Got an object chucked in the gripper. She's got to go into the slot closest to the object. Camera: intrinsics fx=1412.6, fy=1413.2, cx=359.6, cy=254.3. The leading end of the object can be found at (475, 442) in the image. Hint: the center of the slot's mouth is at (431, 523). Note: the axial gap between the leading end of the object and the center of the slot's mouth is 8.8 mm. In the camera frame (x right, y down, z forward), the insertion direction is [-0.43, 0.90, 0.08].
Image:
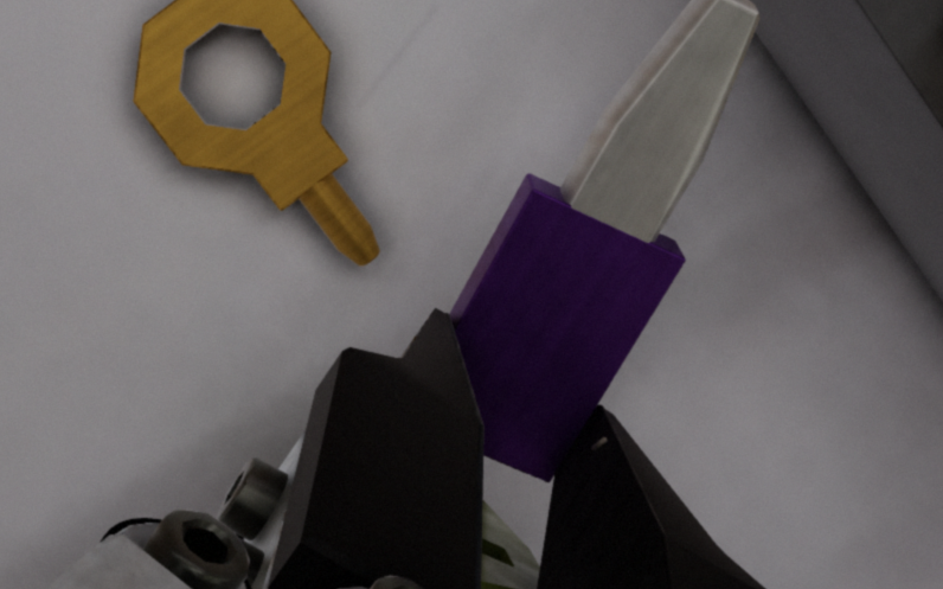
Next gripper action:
Swing the object's back end 3.6 degrees left and 15.2 degrees to the far side, pivoting on its leading end. Twist it 2.9 degrees clockwise, as seen from its back end. Shift the object 4 mm to the near side. Then slide it straight in.
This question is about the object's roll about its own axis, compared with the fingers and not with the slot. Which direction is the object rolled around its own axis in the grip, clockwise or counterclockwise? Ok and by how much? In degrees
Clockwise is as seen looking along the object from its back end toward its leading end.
Counterclockwise, 5.6 degrees
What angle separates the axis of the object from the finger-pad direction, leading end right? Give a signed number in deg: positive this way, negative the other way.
5.8
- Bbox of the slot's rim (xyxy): [350, 479, 515, 568]
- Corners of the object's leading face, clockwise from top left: (401, 399), (543, 460), (549, 485), (402, 423)
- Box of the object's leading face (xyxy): [401, 399, 549, 485]
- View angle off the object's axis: 65.6 degrees
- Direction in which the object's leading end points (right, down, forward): [-0.43, 0.83, 0.34]
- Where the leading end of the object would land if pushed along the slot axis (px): (438, 516)
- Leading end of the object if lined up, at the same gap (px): (469, 446)
